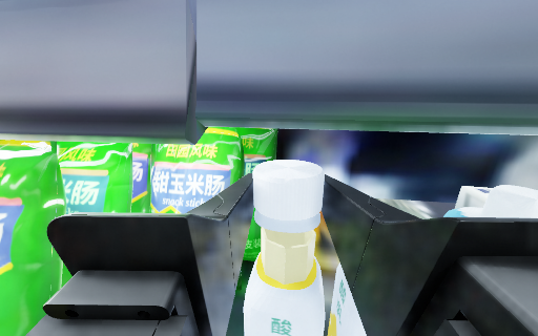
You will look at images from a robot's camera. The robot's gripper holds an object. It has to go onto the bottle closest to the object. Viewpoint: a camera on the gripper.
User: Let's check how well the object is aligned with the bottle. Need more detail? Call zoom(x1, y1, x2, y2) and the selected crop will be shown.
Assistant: zoom(220, 140, 350, 270)
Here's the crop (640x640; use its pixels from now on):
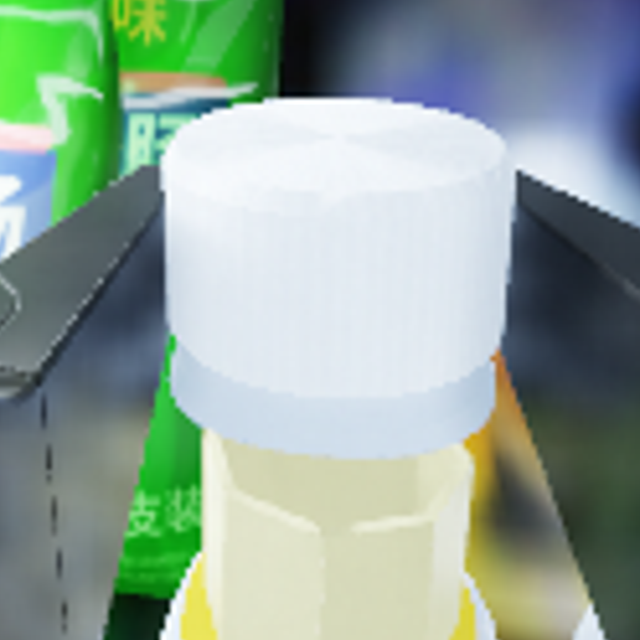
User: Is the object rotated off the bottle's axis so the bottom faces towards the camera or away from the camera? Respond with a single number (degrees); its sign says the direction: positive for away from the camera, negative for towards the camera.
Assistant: 0
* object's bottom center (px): (331, 360)
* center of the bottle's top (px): (335, 445)
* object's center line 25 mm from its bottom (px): (336, 150)
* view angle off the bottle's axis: 55 degrees
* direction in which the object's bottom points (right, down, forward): [0.00, 0.96, 0.28]
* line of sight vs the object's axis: 60 degrees
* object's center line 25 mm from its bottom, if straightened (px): (339, 150)
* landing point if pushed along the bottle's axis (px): (327, 443)
